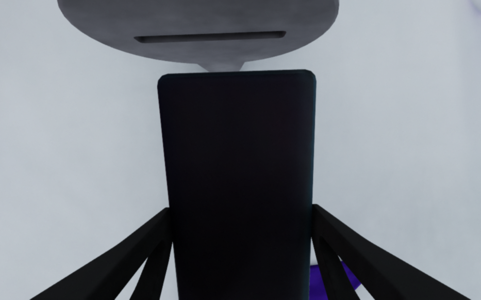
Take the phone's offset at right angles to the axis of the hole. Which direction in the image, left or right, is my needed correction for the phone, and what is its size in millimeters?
Left, 11.5 mm

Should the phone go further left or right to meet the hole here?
left

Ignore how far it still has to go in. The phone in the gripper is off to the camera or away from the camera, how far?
To the camera, 10.3 mm.

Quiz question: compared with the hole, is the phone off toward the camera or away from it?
Toward it
